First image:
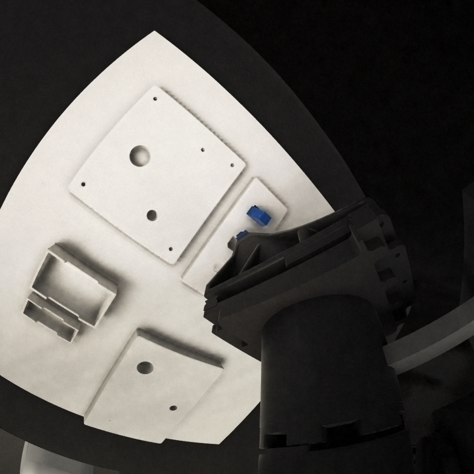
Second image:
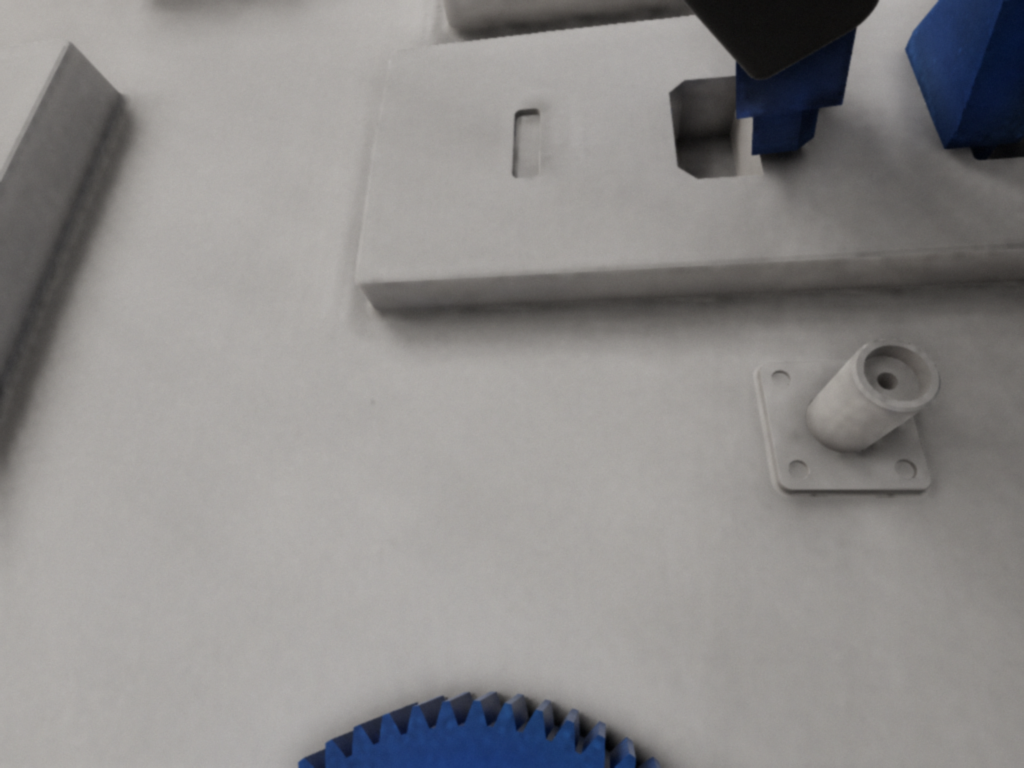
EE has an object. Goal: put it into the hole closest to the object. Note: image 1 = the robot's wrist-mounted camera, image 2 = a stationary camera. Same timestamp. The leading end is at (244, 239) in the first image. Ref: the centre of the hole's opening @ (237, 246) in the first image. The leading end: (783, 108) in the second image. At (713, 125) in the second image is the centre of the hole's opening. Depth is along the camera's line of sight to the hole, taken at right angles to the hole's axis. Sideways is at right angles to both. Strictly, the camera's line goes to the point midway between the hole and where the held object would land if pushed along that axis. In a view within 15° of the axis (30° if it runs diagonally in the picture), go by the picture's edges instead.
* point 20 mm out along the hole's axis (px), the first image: (247, 251)
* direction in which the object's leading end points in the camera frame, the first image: [-0.29, -0.30, 0.91]
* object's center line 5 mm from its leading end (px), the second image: (785, 78)
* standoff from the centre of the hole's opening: 2.3 mm
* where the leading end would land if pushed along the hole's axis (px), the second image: (778, 121)
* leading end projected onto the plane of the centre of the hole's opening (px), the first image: (243, 238)
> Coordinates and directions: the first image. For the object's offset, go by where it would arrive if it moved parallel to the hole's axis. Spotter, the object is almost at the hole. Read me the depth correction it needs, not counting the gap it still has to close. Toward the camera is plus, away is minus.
+2.7 mm
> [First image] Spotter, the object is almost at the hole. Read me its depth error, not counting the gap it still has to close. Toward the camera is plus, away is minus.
-2.7 mm
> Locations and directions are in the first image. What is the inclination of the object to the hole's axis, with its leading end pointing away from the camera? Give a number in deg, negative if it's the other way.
5
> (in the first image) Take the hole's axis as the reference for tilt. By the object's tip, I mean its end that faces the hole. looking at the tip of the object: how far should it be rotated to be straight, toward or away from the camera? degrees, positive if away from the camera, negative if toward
-5°
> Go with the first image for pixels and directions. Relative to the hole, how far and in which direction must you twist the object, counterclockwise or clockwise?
Twist it 10° counterclockwise.
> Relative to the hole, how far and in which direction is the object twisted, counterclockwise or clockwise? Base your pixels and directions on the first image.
It's twisted 10° clockwise.
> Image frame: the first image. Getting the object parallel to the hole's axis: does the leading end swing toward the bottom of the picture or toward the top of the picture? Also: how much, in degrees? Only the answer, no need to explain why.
down, 11°
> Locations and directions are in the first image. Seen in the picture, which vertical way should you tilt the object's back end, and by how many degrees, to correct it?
Up, 11°
